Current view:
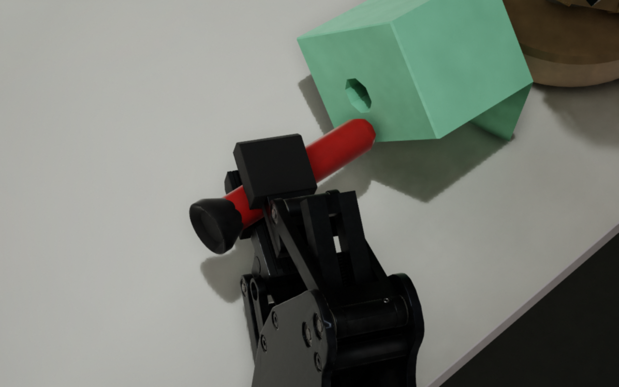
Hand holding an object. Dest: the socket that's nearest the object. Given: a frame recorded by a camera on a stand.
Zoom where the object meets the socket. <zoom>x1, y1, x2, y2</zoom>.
<zoom>280, 30, 430, 180</zoom>
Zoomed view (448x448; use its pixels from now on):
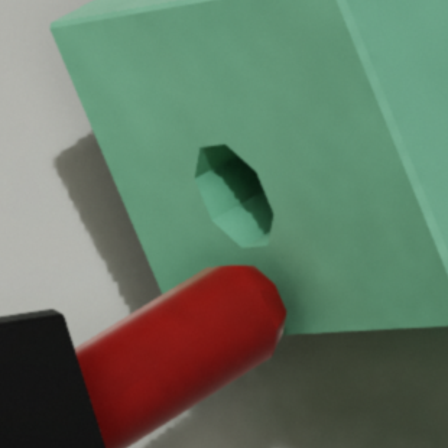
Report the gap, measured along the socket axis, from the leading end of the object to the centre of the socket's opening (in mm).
2.2 mm
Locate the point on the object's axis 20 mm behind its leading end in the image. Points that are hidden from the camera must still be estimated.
(108, 393)
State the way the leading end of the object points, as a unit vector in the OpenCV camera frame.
[0.75, -0.47, 0.46]
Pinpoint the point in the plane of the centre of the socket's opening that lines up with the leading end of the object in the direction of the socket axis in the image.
(278, 288)
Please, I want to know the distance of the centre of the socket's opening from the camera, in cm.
42.3 cm
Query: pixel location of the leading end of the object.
(262, 298)
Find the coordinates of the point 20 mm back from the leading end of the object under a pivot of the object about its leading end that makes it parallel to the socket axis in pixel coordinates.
(107, 388)
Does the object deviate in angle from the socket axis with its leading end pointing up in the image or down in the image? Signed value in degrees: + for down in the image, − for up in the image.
-1.2
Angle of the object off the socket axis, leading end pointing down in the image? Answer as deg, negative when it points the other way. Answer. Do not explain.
-1.2
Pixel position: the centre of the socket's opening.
(233, 196)
